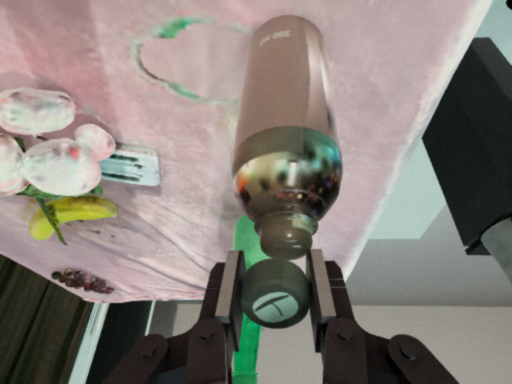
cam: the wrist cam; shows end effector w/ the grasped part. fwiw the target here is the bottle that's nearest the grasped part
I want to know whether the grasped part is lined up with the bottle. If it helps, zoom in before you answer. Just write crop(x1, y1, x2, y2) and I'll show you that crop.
crop(220, 230, 330, 340)
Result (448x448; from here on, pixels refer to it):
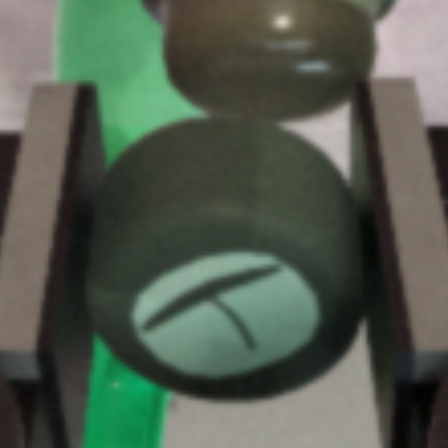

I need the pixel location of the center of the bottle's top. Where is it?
(269, 98)

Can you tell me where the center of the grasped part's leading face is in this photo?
(226, 208)

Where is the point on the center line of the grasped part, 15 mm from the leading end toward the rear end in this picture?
(227, 314)

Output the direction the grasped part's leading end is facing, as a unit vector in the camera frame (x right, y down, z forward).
[0.05, -0.47, 0.88]

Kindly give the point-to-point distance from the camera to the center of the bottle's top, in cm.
15.3 cm

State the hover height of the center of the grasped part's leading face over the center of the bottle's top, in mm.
13 mm

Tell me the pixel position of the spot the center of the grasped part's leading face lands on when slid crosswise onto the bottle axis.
(272, 209)

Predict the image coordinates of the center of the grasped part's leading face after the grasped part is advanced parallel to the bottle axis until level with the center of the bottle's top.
(225, 98)

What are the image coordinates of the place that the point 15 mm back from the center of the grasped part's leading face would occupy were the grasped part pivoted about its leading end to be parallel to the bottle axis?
(226, 346)

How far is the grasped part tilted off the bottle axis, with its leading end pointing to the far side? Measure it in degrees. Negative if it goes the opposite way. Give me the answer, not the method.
27
